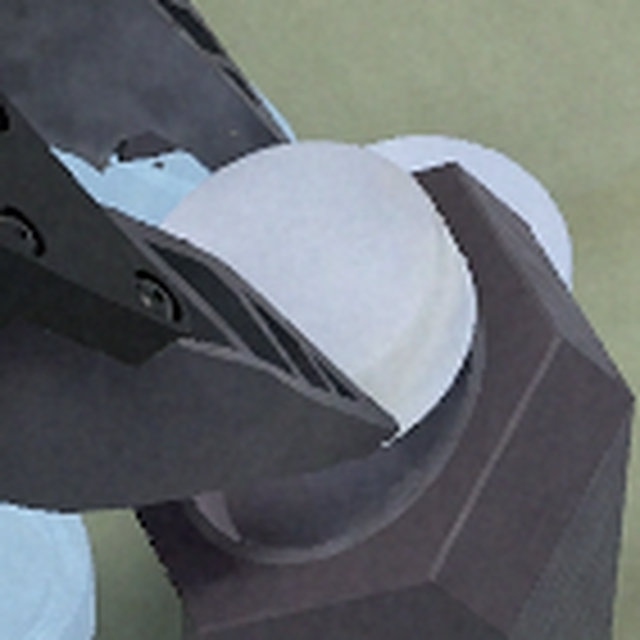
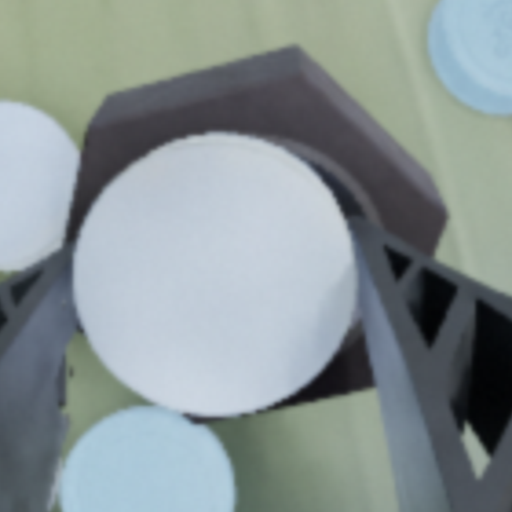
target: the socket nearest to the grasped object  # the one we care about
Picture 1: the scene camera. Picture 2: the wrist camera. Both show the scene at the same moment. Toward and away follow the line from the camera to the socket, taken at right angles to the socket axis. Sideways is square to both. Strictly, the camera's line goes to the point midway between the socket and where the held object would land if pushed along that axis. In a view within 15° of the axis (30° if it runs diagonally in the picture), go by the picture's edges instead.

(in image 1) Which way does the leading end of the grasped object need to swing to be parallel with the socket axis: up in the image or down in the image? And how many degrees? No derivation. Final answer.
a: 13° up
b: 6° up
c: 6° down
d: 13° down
a

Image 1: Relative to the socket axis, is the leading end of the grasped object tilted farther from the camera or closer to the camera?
farther
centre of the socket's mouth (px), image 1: [324, 393]
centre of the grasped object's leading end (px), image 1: [322, 336]
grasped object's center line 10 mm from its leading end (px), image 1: [290, 282]
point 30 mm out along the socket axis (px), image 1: [158, 264]
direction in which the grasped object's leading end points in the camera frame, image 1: [0.30, 0.55, 0.78]
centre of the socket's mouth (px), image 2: [243, 269]
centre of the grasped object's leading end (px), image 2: [220, 262]
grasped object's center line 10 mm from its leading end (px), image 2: [213, 281]
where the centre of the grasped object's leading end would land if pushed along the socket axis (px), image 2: [222, 245]
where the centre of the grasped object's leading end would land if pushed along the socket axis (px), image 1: [348, 357]

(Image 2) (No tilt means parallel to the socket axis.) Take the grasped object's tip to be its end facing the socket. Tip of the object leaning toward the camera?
No

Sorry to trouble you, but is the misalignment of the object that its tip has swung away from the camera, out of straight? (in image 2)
Yes

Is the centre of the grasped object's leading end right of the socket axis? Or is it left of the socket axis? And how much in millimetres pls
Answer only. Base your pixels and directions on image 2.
3.0 mm left
